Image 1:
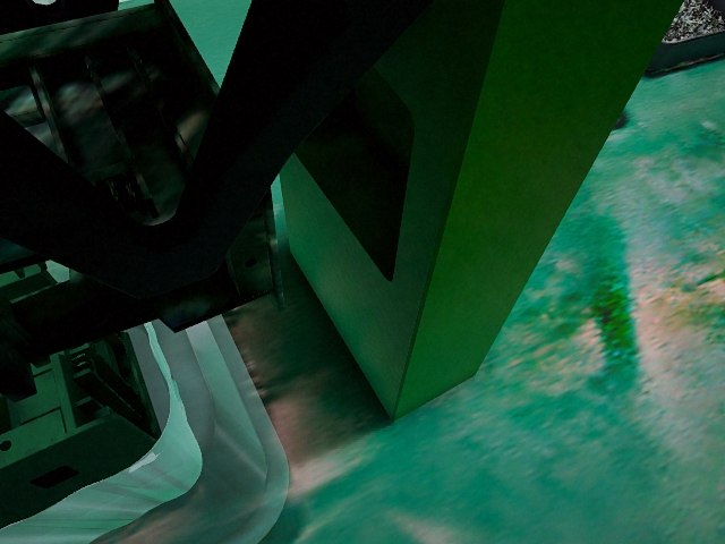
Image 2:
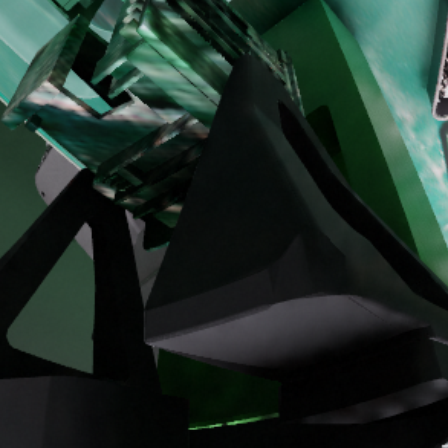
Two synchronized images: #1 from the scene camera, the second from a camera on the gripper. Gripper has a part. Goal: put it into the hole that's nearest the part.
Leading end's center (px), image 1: (226,163)
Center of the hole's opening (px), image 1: (330,127)
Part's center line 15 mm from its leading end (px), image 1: (161,184)
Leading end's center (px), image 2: (222,154)
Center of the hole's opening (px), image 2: (262,206)
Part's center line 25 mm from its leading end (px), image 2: (164,106)
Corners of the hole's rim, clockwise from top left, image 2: (195,183), (327,101), (364,235), (186,312)
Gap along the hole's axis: 0.0250 m
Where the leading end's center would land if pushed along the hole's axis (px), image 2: (271,193)
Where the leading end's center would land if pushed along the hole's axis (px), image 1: (323,128)

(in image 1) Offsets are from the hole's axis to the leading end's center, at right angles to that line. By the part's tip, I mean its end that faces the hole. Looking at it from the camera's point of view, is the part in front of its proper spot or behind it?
behind

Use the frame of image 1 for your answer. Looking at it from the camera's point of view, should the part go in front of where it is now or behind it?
front

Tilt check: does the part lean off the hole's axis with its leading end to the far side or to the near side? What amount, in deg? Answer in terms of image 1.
1 degree to the far side

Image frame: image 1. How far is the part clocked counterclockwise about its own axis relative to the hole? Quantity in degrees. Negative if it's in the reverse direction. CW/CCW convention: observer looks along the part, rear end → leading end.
-1

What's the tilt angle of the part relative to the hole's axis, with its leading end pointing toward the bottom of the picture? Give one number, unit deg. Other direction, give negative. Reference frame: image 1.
2

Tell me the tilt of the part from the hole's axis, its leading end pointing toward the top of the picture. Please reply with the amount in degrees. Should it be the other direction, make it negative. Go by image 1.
-2
